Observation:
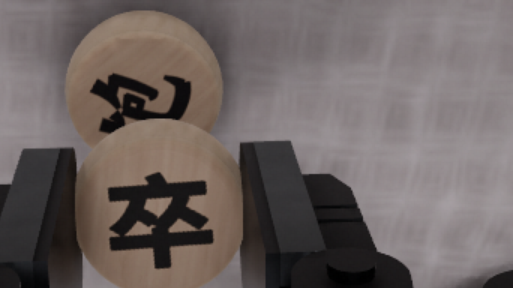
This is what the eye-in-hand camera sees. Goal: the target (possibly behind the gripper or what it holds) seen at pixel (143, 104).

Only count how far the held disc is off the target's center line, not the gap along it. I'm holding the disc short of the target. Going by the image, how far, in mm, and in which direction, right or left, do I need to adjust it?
3.0 mm, left

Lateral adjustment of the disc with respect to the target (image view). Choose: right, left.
Left

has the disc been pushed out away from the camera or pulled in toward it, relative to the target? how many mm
pushed out away from the camera, 6.4 mm

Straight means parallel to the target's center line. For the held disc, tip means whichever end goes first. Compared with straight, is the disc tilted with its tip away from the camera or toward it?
It's tilted with its tip away from the camera.
